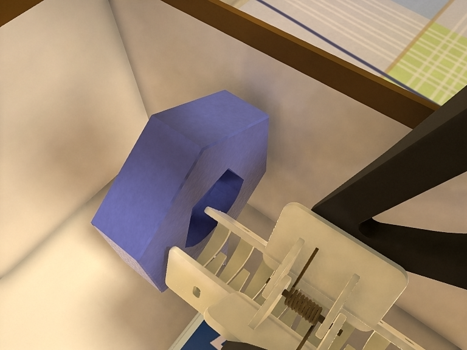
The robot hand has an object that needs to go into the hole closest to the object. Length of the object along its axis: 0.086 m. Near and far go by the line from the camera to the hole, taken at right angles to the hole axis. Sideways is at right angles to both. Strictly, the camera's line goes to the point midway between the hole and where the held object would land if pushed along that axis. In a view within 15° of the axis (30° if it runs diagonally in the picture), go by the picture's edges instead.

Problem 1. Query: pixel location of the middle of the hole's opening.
[214, 207]
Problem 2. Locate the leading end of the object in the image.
[193, 242]
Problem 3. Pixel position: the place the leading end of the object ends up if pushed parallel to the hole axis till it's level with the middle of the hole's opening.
[186, 237]
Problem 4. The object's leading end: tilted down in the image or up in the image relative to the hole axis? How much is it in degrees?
0.9 deg down
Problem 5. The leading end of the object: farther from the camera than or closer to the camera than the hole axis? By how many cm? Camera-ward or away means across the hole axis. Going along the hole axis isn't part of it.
0.52 cm closer
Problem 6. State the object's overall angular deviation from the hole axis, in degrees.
1.0
